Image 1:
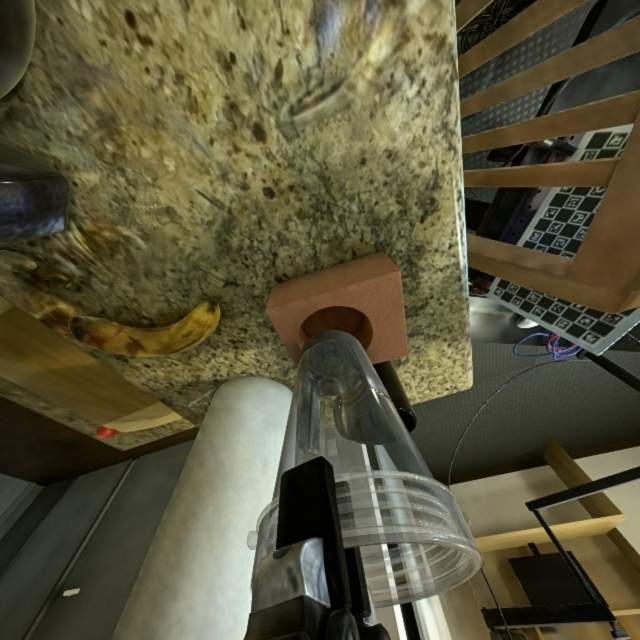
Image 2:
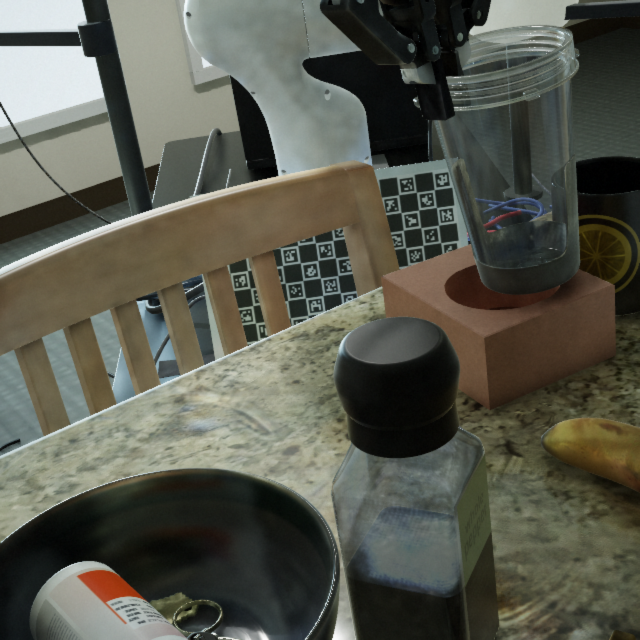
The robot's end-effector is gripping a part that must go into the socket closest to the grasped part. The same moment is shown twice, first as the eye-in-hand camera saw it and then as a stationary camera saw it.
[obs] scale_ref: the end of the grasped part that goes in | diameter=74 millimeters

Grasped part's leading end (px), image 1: x=331, y=356
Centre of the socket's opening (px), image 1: x=335, y=338
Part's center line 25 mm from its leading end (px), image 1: x=333, y=372
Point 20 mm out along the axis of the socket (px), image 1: x=337, y=351
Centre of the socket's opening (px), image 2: x=501, y=283
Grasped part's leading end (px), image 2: x=530, y=272
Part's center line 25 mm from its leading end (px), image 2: x=524, y=240
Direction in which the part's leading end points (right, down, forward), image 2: [0.24, 0.86, 0.45]
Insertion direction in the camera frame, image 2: [0.14, 0.88, 0.45]
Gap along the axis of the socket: 6 mm
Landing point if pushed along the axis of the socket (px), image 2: x=530, y=280
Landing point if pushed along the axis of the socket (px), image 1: x=330, y=352

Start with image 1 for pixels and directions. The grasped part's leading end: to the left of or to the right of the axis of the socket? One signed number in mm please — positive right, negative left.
-7

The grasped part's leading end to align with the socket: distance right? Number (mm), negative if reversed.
7

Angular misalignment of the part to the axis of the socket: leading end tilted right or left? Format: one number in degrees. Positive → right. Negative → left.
-1

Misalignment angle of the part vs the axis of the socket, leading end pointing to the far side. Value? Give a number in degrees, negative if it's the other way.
6

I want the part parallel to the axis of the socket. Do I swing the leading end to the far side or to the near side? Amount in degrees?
Near side, 6 degrees

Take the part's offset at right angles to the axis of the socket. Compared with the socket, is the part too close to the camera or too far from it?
Too far

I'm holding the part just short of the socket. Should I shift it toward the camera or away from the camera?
I should shift it toward the camera.

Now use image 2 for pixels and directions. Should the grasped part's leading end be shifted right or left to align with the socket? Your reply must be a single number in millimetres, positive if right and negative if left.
-20

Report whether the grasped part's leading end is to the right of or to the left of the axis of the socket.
Right

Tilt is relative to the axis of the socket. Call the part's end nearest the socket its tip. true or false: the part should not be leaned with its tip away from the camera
true

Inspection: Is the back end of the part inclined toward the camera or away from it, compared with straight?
The back end is inclined 2° toward the camera.
